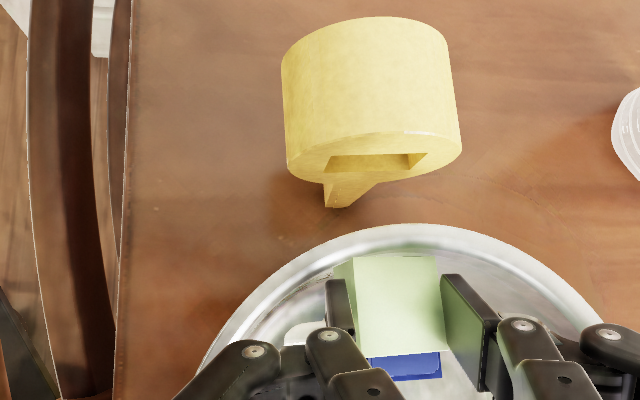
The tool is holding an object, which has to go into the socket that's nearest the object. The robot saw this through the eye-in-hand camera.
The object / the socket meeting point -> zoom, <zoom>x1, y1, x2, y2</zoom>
<zoom>260, 110, 530, 380</zoom>
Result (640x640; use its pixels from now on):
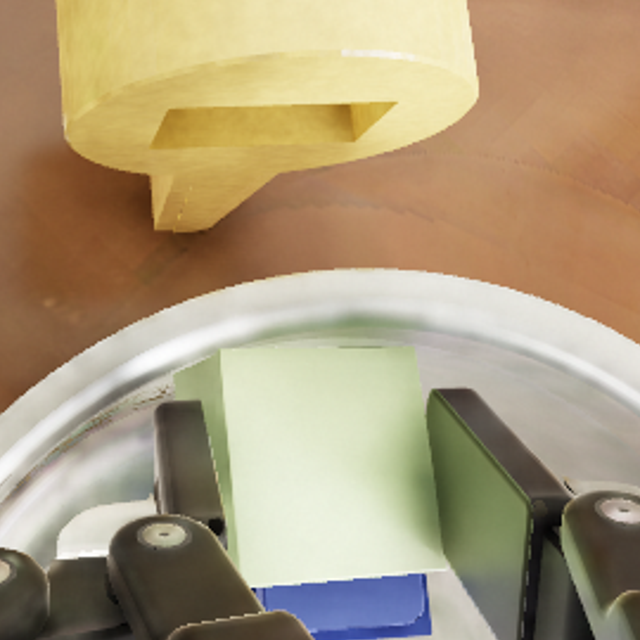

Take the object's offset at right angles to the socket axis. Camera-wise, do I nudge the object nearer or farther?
nearer

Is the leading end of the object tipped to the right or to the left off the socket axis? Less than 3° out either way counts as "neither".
neither

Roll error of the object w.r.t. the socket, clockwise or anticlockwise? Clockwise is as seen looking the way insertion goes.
clockwise

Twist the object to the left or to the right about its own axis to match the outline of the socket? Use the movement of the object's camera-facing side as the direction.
left

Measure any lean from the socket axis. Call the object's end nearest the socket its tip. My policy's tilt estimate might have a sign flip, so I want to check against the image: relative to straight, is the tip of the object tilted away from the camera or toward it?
The tip is tilted away from the camera.

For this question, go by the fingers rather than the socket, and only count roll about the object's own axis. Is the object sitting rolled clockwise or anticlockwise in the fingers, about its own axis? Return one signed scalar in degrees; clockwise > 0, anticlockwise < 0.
16
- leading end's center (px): (291, 358)
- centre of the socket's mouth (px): (268, 126)
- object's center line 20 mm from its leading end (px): (306, 495)
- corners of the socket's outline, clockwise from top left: (168, 108), (400, 101), (354, 142), (148, 149)
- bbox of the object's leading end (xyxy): [171, 345, 416, 371]
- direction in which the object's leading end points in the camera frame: [-0.07, -0.96, 0.29]
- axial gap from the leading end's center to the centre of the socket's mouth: 32.8 mm
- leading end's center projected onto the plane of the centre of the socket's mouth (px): (270, 148)
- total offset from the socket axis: 12.7 mm
